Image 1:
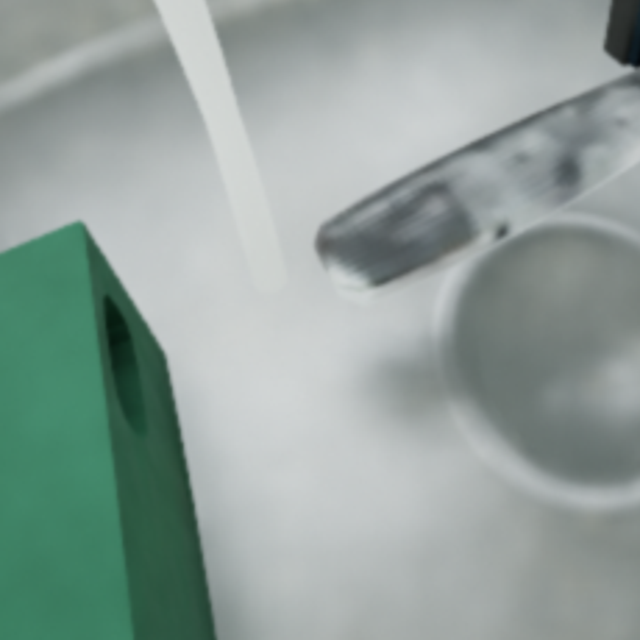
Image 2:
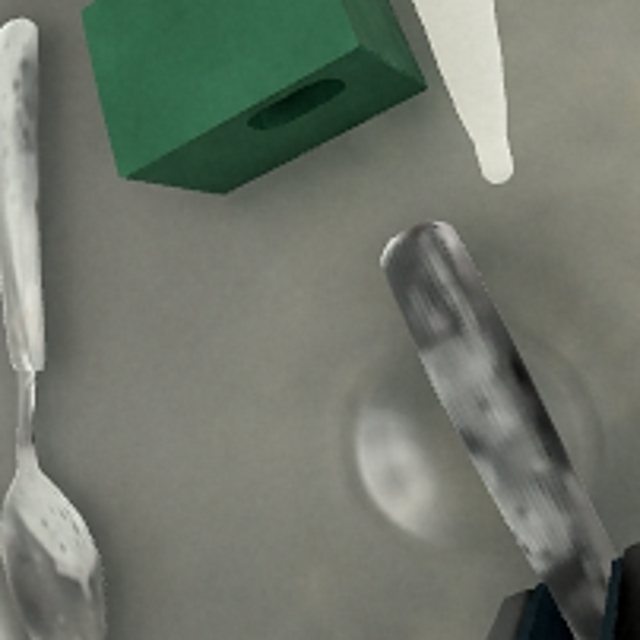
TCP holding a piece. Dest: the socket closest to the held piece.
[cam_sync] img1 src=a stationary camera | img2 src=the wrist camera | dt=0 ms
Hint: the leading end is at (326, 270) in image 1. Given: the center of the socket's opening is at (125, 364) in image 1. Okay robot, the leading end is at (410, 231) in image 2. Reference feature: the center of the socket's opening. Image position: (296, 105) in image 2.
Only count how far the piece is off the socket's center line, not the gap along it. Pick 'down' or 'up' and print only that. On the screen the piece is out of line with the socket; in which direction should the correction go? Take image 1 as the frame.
down
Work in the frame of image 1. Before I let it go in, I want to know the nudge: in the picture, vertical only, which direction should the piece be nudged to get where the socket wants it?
Down
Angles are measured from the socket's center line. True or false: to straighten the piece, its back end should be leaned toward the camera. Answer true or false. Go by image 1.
false
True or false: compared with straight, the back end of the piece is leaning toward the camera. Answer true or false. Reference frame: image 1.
true
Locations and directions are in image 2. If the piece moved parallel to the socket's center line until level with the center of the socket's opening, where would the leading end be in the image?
(352, 90)
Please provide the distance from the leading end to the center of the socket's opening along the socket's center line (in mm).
30.7 mm
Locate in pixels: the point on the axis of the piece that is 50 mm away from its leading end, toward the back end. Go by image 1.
(585, 140)
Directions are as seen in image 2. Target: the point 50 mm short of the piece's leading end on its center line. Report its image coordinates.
(529, 474)
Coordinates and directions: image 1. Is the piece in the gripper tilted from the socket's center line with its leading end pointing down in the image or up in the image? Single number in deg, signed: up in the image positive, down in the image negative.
-7
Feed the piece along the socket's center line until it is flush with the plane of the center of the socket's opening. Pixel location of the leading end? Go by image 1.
(134, 336)
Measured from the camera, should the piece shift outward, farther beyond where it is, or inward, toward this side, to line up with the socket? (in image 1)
Inward
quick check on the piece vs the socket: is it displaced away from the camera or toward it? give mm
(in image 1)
away from the camera, 11.3 mm
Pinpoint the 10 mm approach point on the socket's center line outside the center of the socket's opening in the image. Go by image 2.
(313, 151)
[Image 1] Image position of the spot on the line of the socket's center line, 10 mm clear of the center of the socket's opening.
(195, 341)
